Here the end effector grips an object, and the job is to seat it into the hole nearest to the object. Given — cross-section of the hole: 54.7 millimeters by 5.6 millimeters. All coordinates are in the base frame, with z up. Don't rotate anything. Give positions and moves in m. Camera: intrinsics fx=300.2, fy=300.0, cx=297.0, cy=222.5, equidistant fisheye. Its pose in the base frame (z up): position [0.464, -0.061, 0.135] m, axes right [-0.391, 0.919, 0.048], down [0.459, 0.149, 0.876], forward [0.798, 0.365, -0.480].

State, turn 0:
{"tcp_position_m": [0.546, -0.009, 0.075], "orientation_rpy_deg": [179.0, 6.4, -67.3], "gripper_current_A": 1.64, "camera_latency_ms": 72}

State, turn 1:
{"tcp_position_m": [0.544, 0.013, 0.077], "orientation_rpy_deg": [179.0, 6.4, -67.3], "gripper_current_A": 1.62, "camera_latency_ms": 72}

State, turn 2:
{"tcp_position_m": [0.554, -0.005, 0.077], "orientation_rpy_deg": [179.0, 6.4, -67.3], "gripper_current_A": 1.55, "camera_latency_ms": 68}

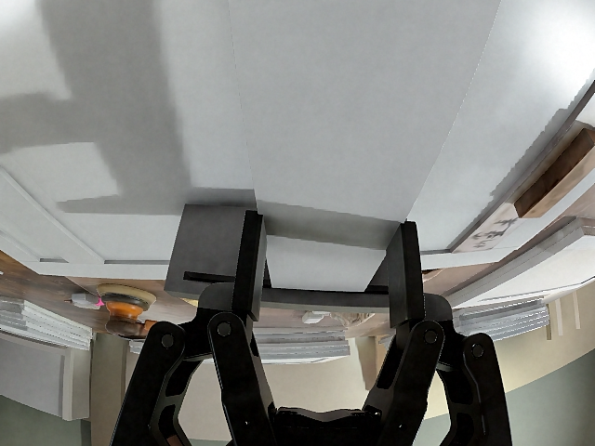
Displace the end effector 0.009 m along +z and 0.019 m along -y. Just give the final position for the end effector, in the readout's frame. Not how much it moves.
[0.554, -0.024, 0.086]

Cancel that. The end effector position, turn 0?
[0.546, -0.009, 0.075]

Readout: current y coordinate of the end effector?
-0.005 m
